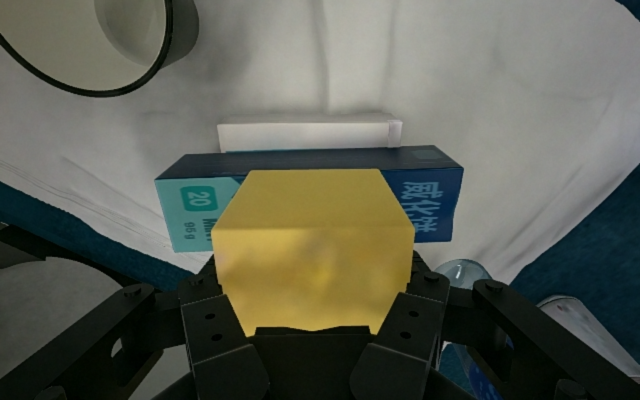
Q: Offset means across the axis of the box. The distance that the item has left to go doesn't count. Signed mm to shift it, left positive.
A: 2 mm
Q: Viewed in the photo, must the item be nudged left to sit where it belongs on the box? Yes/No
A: Yes
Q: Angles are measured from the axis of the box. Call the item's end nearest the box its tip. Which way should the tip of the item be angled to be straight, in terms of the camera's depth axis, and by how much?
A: Toward the camera, 4°
